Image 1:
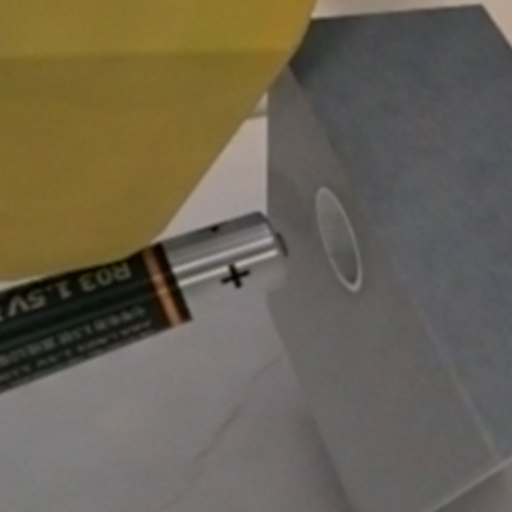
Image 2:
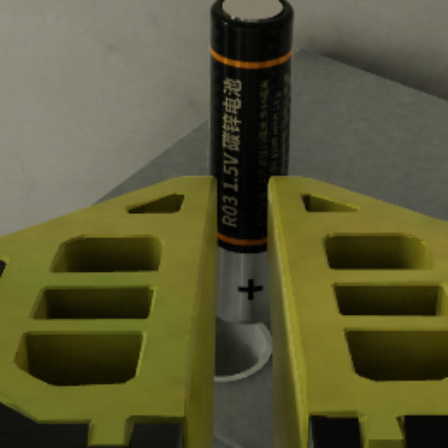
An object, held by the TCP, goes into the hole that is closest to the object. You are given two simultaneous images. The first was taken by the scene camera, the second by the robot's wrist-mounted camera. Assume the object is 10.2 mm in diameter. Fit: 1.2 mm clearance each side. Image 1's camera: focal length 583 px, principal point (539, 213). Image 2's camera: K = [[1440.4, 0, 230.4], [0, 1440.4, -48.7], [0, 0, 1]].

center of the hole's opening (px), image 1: (337, 239)
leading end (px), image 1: (284, 243)
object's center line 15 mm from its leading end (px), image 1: (153, 289)
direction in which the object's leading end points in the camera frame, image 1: [0.78, -0.32, 0.53]
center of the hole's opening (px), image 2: (219, 343)
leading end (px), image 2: (244, 309)
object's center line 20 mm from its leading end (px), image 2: (248, 180)
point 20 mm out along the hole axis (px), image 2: (219, 223)
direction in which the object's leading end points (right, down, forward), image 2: [-0.02, 0.92, 0.40]
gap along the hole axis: 5.8 mm
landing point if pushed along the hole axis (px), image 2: (244, 343)
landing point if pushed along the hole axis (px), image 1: (328, 231)
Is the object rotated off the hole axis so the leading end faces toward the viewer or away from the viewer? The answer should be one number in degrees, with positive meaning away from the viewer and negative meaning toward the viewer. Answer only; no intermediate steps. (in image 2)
-3.3
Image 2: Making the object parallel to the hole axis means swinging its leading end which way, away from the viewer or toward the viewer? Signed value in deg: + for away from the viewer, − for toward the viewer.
3.3
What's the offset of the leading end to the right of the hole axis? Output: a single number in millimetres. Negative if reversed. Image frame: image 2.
3.4
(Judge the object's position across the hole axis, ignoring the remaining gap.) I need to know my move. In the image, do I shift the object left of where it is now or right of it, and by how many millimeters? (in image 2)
Left of it, 3.4 mm
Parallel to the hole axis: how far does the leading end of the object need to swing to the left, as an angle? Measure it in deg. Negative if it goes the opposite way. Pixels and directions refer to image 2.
-0.5
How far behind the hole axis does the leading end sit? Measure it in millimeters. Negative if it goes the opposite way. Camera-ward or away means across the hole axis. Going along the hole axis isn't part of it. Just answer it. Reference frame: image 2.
0.0
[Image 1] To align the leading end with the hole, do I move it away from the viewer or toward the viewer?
toward
